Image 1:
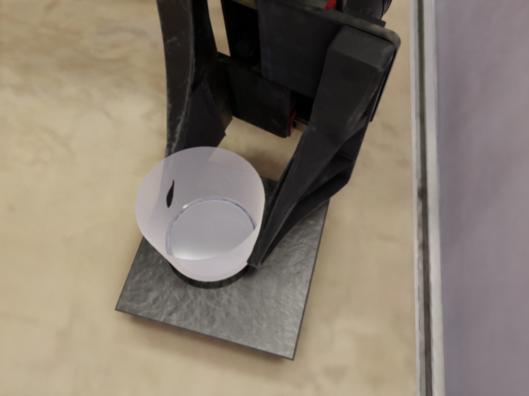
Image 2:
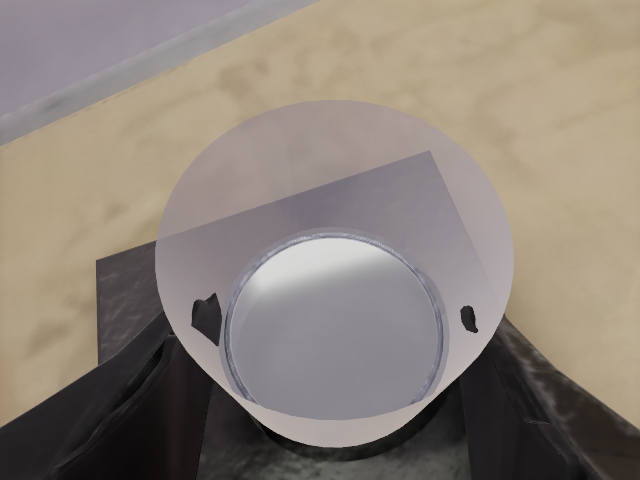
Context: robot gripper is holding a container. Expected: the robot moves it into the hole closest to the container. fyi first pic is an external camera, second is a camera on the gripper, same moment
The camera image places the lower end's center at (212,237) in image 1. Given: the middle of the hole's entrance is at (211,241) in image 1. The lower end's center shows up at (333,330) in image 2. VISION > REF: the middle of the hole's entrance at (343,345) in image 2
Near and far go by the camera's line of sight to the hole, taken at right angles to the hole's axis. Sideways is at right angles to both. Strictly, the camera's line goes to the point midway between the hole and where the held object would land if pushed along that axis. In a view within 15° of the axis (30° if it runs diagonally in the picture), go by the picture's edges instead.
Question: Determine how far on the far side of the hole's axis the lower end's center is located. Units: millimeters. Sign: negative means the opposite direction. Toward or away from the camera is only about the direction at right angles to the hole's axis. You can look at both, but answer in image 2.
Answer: -1
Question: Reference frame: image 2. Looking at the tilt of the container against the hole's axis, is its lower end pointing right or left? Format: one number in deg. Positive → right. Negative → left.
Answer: -8
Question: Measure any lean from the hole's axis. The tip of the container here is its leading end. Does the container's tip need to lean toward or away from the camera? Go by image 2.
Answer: It needs to lean toward the camera.
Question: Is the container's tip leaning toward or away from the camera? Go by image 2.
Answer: It's leaning away from the camera.
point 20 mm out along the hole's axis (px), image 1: (210,234)
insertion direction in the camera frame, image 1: [-0.12, 0.30, 0.95]
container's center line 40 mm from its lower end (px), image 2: (333,254)
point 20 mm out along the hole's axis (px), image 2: (325,307)
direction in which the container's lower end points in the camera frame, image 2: [0.02, 0.46, 0.89]
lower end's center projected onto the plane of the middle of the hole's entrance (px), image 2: (342,348)
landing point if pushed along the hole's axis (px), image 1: (212,240)
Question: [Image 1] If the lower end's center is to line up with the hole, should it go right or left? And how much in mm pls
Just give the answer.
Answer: left, 1 mm
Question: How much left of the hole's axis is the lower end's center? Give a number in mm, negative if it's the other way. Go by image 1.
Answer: -1
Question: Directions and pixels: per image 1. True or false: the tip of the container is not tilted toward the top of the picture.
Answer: True
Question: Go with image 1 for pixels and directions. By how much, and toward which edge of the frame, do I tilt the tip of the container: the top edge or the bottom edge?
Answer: 12° toward the top edge
